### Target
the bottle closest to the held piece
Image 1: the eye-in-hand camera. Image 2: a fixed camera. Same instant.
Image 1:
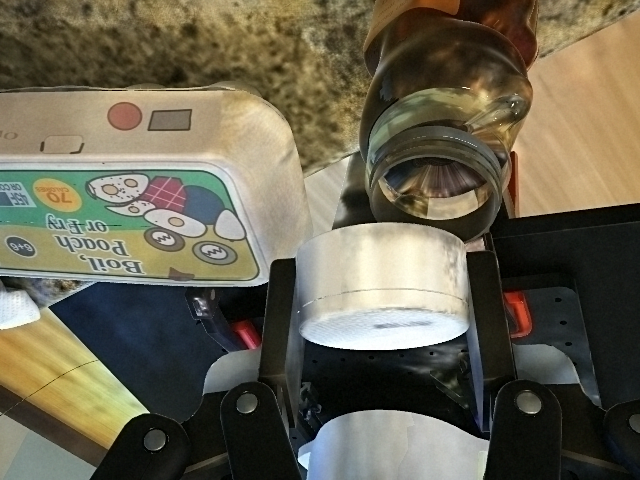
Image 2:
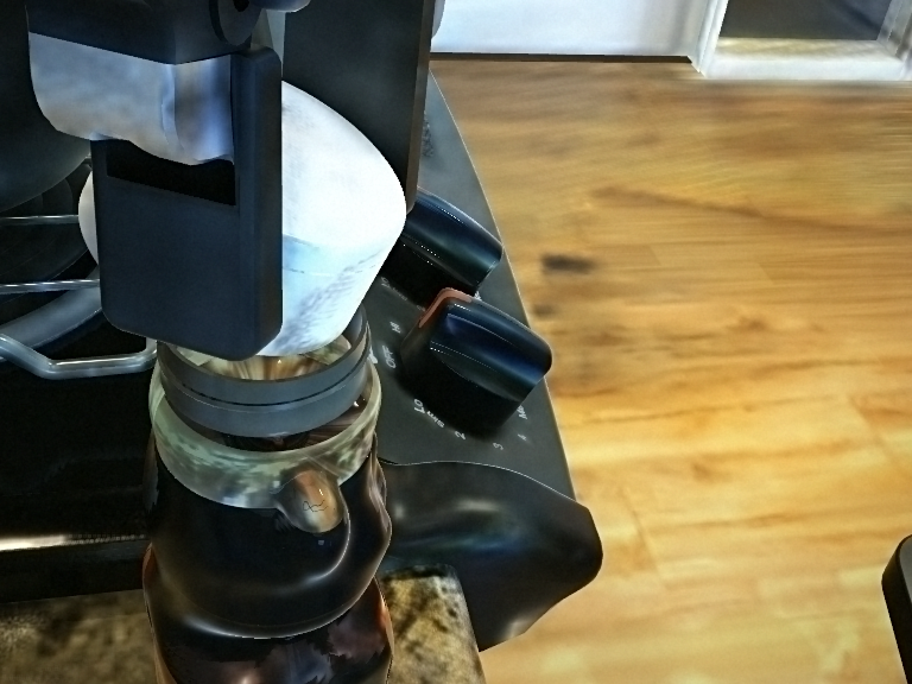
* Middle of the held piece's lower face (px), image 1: [379, 255]
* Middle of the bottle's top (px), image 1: [432, 204]
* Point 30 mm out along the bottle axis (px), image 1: [422, 294]
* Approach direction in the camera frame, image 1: [0.19, -0.72, 0.67]
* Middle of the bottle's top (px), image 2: [265, 316]
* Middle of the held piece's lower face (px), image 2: [223, 251]
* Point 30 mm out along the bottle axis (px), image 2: [262, 151]
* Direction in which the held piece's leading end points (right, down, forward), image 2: [-0.50, 0.68, 0.54]
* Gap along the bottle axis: 0.0192 m
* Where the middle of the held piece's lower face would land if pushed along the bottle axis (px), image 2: [228, 355]
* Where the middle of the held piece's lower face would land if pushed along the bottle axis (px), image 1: [389, 201]
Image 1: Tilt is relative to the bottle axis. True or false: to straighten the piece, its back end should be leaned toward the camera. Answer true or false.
true
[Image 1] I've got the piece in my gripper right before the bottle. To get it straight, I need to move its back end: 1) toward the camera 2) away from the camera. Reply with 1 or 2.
1
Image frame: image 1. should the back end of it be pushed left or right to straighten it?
left
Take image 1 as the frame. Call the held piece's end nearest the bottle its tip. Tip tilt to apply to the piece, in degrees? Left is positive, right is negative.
-11°
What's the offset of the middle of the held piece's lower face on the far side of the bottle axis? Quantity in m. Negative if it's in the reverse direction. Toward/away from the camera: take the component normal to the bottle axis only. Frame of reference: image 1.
0.0011
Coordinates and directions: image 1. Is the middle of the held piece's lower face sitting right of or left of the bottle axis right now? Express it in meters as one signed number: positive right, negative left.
-0.0112
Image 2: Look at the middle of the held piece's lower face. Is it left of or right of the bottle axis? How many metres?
0.0059 m left
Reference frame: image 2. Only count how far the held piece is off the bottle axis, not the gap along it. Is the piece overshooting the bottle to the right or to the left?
left
